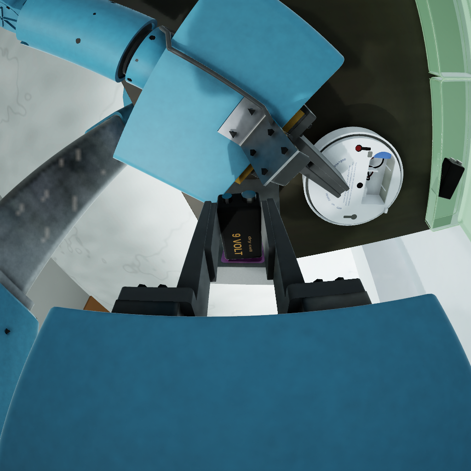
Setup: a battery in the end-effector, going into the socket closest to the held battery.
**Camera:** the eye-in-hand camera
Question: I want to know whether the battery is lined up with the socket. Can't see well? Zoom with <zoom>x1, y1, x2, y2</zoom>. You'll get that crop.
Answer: <zoom>190, 160, 300, 270</zoom>
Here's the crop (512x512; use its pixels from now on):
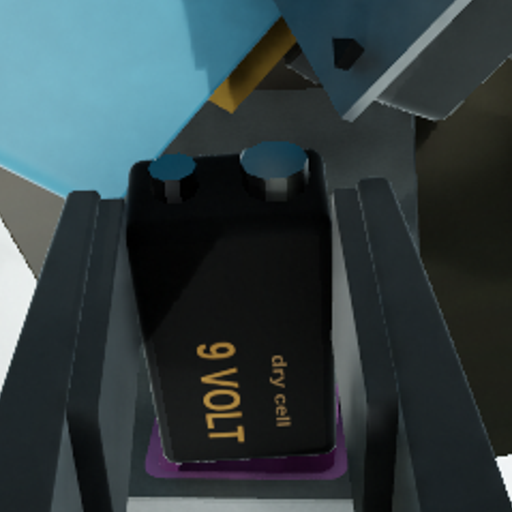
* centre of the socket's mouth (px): x=249, y=429
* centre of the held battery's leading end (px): x=249, y=422
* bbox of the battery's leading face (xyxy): [164, 377, 337, 469]
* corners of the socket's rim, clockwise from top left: x=173, y=389, x=339, y=388, x=334, y=472, x=155, y=471
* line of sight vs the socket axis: 45 deg
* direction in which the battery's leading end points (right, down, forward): [0.09, 0.71, 0.70]
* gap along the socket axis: 1.5 mm
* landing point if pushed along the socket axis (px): x=250, y=429
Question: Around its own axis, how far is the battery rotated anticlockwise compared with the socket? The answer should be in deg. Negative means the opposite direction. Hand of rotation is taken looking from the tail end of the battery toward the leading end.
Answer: 7
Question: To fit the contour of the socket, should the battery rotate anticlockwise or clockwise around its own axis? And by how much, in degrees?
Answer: 7 deg clockwise
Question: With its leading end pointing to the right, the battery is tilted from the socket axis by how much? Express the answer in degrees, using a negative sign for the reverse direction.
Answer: -2
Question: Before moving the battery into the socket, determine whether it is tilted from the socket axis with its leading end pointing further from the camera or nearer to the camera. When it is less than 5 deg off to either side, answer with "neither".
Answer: neither
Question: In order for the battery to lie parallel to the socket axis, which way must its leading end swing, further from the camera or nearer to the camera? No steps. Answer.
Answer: nearer
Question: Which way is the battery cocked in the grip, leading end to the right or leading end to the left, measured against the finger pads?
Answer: right
